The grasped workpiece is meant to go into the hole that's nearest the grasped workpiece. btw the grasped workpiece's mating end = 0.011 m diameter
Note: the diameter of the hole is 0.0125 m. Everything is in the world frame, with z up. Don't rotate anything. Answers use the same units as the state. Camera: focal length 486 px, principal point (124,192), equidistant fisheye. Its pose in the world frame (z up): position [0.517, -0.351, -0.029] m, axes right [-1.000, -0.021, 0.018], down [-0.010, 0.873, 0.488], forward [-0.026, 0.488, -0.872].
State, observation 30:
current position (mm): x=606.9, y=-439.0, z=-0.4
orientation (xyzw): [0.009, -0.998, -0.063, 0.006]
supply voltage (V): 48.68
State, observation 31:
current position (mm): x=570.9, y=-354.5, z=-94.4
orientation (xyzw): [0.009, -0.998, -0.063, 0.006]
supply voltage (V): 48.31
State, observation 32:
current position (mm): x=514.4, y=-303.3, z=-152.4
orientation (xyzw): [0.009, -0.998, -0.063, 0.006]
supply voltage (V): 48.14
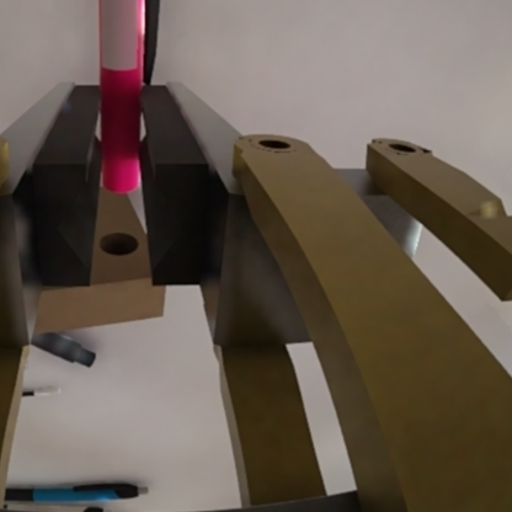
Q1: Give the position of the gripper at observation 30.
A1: x=606.9, y=-439.0, z=-0.4

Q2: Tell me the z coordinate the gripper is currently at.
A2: -152.4
